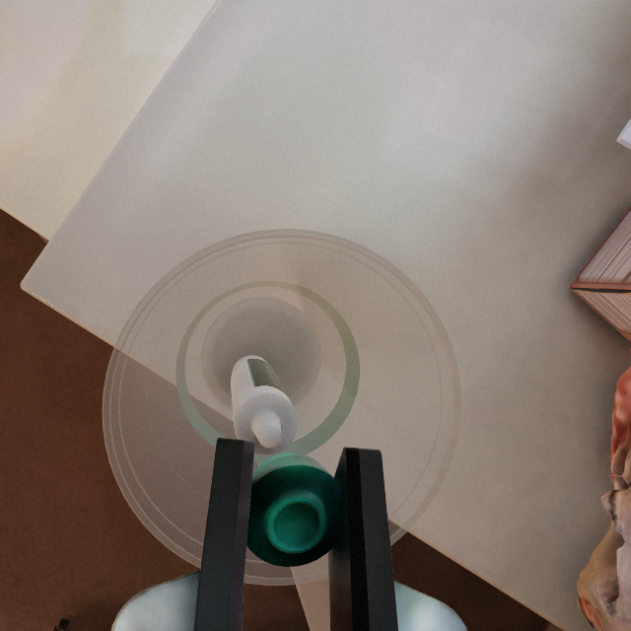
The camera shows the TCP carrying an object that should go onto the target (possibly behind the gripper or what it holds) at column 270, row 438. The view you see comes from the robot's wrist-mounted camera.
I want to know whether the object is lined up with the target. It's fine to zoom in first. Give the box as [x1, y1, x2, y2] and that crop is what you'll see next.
[180, 400, 380, 600]
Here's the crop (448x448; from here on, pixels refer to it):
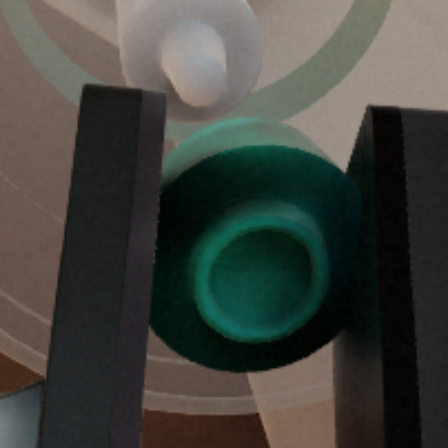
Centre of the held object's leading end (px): [240, 207]
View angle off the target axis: 15°
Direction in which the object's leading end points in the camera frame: [-0.11, 0.06, 0.99]

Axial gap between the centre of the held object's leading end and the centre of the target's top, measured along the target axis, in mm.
Hard to tell when looking along the axis: about 24 to 42 mm. A side view would help.
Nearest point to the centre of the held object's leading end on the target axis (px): [228, 167]
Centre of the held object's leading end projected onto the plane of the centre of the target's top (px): [212, 116]
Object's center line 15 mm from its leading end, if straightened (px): [258, 265]

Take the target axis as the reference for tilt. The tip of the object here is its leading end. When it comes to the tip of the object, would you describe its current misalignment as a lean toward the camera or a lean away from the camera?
Away

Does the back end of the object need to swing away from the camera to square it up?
Yes

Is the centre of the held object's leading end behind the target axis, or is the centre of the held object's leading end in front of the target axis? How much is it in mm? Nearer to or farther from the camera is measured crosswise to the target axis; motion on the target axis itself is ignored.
4.0 mm behind

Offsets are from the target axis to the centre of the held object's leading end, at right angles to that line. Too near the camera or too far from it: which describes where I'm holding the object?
Too far from it.
